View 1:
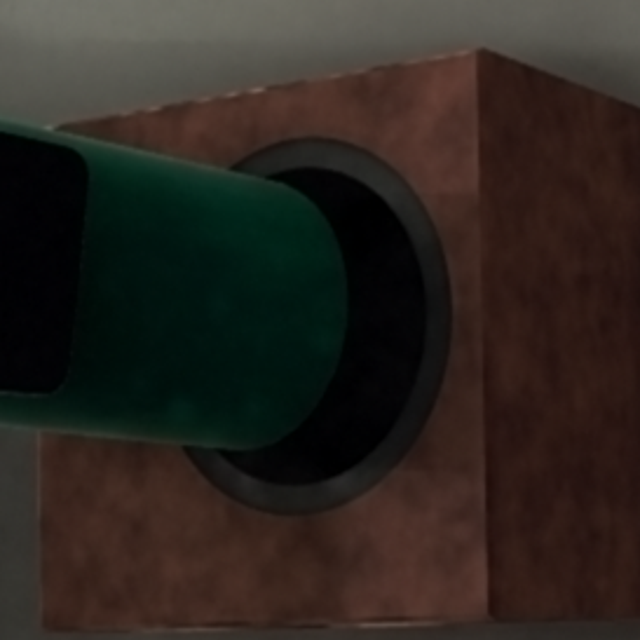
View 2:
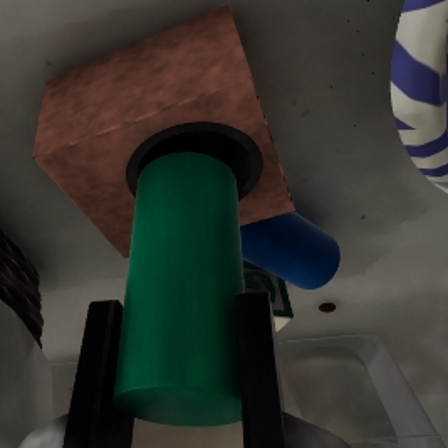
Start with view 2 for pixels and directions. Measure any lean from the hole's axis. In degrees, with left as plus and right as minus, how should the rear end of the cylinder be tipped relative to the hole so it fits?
-7°

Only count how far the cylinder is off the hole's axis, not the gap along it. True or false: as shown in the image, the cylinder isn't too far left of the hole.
False
